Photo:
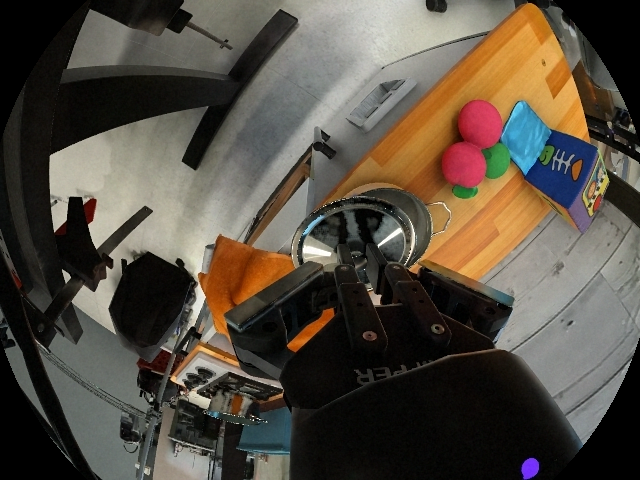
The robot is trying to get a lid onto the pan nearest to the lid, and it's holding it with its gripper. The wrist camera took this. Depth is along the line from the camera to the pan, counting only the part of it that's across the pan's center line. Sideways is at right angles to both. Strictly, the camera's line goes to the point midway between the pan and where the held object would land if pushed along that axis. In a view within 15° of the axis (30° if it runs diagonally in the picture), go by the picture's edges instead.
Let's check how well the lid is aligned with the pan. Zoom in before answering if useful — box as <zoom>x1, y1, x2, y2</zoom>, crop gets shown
<zoom>200, 10, 530, 340</zoom>
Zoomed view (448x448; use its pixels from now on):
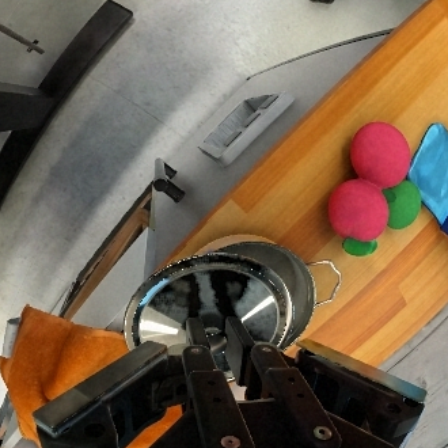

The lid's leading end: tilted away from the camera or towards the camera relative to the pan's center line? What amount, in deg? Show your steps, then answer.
If it were straight, the lid would be seen about 39° from end-on
It's seen about 42° from end-on
Its rear end leans 42 - 39 = 3° away from the camera, so its leading end points towards the camera
So: towards, 3°

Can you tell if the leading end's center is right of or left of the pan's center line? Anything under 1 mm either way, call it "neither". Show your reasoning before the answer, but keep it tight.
Leading end at (210, 329), pan at (246, 313)
Gap along the axis ≈ 21.7 mm
Pushed straight on, it lands at (205, 308)
Its miss has a component of 37.4 px left
Scale that way ≈ 1.56 px/mm
Offset = 37.4 / 1.56 = 24.0 mm
So: left

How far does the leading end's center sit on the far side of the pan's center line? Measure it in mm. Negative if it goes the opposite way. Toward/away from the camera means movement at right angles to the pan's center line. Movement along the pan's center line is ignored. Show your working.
Leading end at (210, 329), pan at (246, 313)
Gap along the axis ≈ 21.7 mm
Pushed straight on, it lands at (205, 308)
Its miss has a component of 17.4 px towards the camera
Scale that way ≈ 1.27 px/mm
Offset = 17.4 / 1.27 = 13.7 mm
So: -13.7

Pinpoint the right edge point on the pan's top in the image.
(316, 290)

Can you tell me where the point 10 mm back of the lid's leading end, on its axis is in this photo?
(212, 341)

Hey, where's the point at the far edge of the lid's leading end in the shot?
(229, 379)

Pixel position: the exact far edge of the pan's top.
(259, 364)

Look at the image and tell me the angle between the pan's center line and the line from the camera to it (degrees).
38°

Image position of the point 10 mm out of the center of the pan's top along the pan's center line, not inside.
(250, 322)

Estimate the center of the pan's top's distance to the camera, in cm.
20.5 cm
